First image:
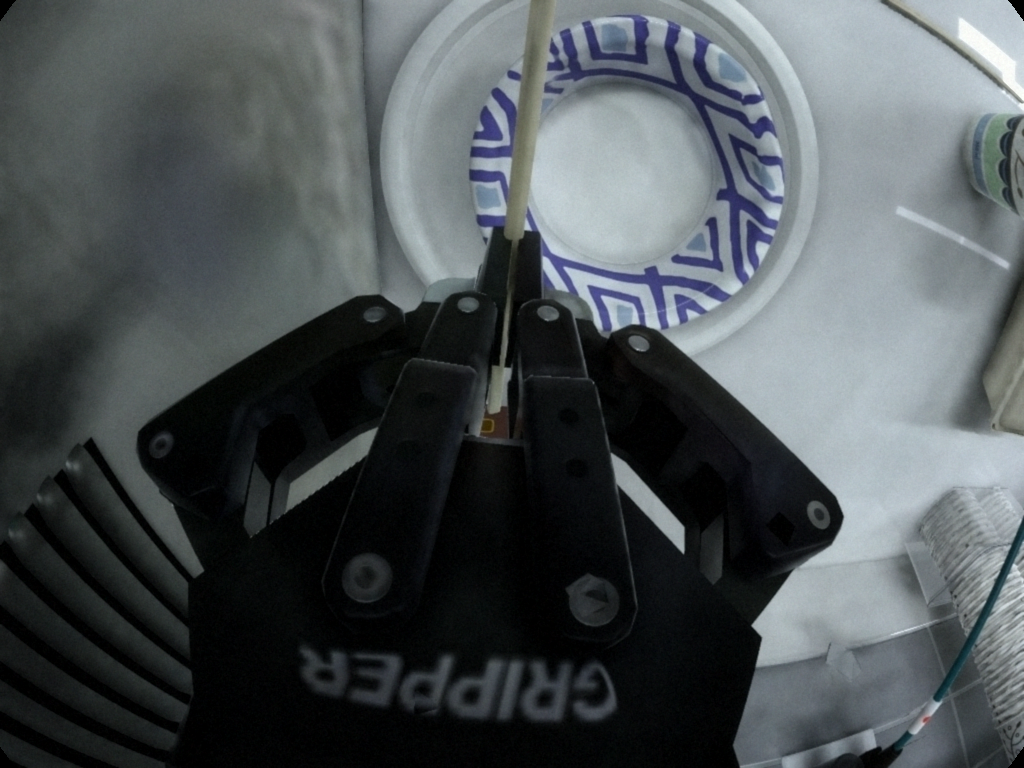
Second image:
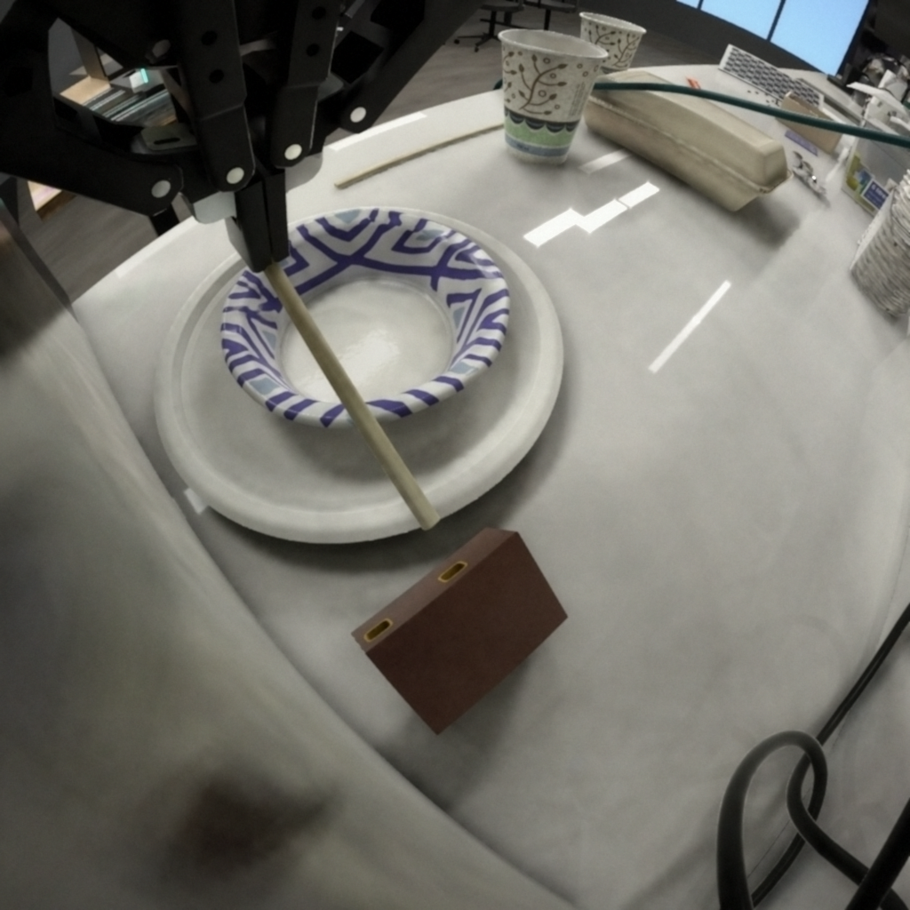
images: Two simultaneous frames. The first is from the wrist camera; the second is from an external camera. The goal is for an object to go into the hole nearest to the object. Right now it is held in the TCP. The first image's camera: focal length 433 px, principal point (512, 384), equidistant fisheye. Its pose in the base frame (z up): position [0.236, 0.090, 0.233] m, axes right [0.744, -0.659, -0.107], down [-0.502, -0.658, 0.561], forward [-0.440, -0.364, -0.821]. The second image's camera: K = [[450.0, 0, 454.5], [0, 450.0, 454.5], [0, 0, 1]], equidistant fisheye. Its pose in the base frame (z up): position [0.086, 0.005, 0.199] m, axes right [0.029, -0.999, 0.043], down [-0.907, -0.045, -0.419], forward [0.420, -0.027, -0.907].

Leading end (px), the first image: (493, 409)
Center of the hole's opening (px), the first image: (484, 425)
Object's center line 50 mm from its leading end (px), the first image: (498, 361)
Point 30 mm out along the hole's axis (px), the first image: (486, 403)
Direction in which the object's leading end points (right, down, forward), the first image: [-0.08, 0.45, 0.89]
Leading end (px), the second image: (432, 524)
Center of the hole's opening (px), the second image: (452, 571)
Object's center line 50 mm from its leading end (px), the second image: (346, 391)
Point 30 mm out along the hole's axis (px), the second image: (402, 494)
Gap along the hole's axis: 15.7 mm
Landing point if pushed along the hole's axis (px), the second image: (457, 563)
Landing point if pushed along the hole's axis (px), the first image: (492, 420)
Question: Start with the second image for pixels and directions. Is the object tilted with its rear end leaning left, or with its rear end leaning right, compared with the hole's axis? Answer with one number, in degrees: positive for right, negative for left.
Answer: -0.7
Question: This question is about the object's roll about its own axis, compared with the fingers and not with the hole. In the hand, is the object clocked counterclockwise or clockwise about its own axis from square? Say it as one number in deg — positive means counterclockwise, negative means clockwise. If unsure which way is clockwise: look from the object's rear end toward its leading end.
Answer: 21.3
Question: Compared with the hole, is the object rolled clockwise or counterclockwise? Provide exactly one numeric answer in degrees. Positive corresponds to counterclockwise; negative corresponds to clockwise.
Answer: 19.9
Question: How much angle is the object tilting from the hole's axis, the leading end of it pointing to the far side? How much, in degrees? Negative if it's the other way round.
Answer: -0.4
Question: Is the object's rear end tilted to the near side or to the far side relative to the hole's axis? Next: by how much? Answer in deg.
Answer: Far side, 0.4°
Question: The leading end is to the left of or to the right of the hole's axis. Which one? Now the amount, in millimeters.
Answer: Right, 2.8 mm
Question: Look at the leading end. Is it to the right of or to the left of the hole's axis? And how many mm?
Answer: Right, 2.8 mm
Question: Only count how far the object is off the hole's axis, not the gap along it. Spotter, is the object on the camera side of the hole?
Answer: No
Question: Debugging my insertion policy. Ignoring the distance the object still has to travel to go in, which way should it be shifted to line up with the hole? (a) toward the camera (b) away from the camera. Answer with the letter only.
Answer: a
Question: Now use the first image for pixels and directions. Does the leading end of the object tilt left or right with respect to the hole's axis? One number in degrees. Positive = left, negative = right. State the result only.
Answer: -0.6
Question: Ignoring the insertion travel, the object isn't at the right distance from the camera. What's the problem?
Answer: It's too far from the camera.
